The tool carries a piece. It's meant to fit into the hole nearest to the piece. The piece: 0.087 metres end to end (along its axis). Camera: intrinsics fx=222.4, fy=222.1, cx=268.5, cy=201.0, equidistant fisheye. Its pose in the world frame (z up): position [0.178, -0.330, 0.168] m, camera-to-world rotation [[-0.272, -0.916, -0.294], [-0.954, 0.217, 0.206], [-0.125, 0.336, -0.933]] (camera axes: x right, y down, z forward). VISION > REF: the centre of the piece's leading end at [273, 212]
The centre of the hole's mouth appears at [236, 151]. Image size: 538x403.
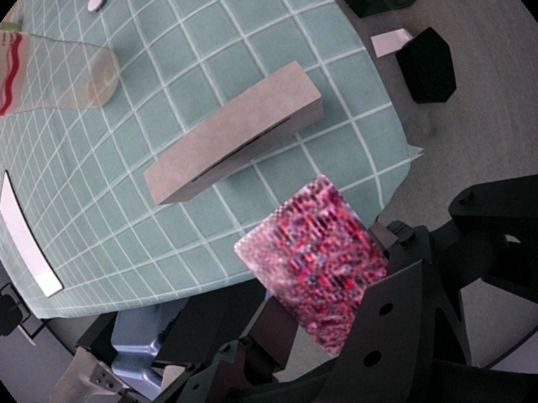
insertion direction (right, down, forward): [-0.46, -0.88, 0.06]
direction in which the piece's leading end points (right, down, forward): [-0.64, -0.77, 0.06]
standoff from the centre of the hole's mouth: 32 mm
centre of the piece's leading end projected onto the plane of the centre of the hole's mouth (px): [241, 151]
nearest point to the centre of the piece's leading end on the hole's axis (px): [269, 214]
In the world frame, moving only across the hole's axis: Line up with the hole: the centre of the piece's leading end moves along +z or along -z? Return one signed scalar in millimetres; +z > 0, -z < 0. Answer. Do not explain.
4
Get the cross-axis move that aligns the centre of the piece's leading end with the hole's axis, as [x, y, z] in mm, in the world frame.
[0.8, 1.3, 3.5]
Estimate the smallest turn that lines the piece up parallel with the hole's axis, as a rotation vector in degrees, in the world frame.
[-4, 2, -11]
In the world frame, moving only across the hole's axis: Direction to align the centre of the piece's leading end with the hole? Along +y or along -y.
+y
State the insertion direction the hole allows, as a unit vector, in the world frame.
[0.92, 0.26, -0.30]
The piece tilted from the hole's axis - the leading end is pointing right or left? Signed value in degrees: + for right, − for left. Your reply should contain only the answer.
-11.9
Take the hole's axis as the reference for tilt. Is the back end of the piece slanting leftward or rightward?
It slants rightward.
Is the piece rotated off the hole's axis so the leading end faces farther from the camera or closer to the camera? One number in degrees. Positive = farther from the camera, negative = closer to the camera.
0.3
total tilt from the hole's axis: 11.9 degrees
